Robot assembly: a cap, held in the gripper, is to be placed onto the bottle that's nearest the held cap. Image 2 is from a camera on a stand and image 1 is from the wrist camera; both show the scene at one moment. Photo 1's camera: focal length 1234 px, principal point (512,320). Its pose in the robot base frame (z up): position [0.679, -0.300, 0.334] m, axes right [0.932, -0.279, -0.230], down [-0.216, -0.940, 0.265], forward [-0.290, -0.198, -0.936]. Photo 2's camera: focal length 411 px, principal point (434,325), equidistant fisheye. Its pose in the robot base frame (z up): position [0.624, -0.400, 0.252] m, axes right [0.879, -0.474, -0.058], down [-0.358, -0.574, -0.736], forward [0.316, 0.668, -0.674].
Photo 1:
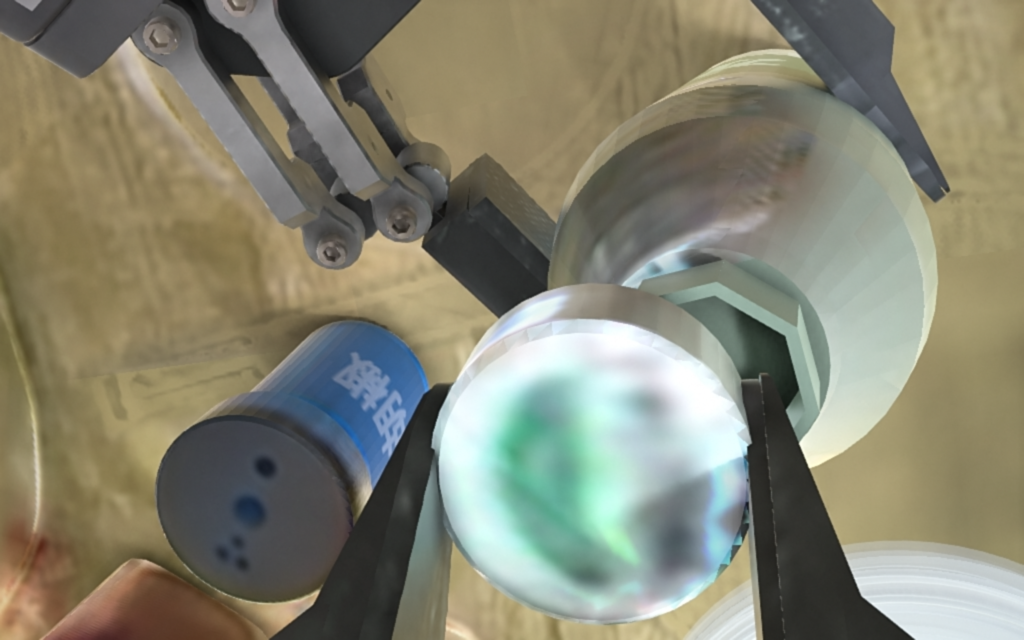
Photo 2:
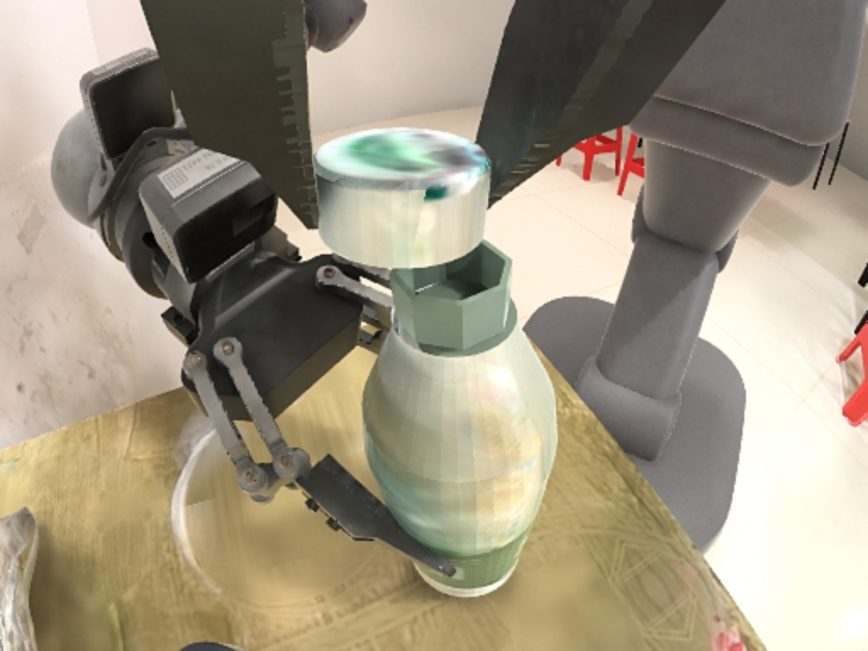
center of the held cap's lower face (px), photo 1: (601,425)
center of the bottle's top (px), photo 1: (701,394)
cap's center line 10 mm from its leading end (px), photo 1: (594,463)
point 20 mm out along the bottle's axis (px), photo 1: (682,462)
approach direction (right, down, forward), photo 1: [0.23, -0.27, 0.94]
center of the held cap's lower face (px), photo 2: (401,224)
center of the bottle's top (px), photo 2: (451,266)
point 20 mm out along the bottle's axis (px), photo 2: (447,173)
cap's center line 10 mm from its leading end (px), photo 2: (401,173)
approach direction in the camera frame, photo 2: [0.06, 0.74, 0.67]
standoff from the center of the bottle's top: 11.2 mm
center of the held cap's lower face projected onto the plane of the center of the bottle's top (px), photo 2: (407,274)
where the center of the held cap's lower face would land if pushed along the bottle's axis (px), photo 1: (617,390)
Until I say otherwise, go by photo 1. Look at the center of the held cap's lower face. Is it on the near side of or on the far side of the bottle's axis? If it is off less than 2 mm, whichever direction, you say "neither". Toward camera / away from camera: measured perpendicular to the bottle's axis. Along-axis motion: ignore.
far side
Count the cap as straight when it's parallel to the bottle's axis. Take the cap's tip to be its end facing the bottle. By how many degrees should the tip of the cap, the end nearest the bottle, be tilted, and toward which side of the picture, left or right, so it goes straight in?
6° to the right
